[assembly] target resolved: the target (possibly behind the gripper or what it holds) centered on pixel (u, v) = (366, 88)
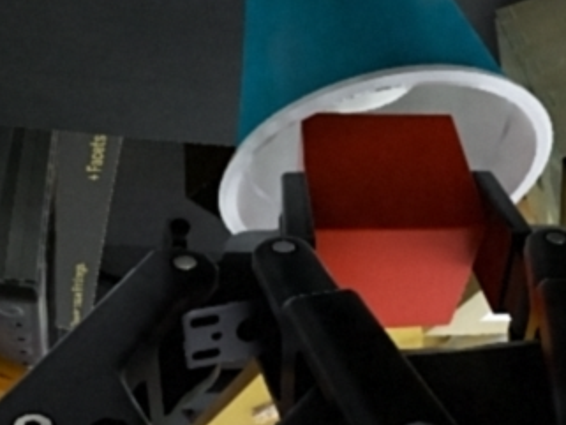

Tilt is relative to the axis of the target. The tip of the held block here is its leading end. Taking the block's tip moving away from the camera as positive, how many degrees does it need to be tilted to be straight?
-13°
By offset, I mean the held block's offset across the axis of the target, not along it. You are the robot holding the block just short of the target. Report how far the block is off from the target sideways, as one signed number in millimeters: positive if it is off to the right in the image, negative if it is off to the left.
-5.7 mm
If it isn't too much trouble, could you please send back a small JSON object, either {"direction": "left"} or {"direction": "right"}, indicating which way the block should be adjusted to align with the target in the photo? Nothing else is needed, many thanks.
{"direction": "right"}
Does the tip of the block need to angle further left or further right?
Further left
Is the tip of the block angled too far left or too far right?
Too far right
